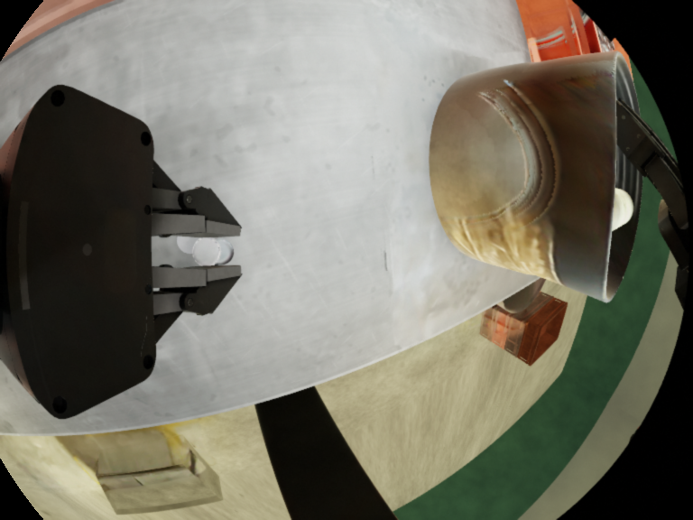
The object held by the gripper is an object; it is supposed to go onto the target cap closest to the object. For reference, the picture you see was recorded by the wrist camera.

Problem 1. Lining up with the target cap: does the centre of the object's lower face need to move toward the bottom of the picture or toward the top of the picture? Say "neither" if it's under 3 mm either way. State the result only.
down
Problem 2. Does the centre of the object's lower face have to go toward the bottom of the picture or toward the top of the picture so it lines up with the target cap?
down
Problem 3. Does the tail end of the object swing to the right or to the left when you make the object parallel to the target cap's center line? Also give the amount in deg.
Hard to tell from this view: somewhere between 11° left and 23° right. I'd look again from closer, or from another side.
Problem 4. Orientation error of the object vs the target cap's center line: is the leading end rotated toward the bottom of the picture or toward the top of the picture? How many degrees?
Unclear from this view: somewhere between 12° up and 22° down. A closer look or another angle would help.
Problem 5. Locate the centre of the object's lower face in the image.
(207, 251)
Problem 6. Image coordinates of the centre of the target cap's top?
(220, 252)
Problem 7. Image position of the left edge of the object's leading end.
(193, 253)
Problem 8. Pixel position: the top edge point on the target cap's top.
(219, 239)
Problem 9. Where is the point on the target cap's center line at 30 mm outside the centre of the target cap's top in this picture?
(220, 265)
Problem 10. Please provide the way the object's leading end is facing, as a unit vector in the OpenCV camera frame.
[-0.28, -0.07, 0.96]
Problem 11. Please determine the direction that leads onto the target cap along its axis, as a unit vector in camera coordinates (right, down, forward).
[-0.42, -0.28, 0.87]
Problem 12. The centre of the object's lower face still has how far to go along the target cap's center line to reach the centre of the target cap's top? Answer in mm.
Can't tell exactly when looking along the axis: about 12 to 33 mm. A side view would help.
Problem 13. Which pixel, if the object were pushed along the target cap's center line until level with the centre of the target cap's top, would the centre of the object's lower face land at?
(208, 245)
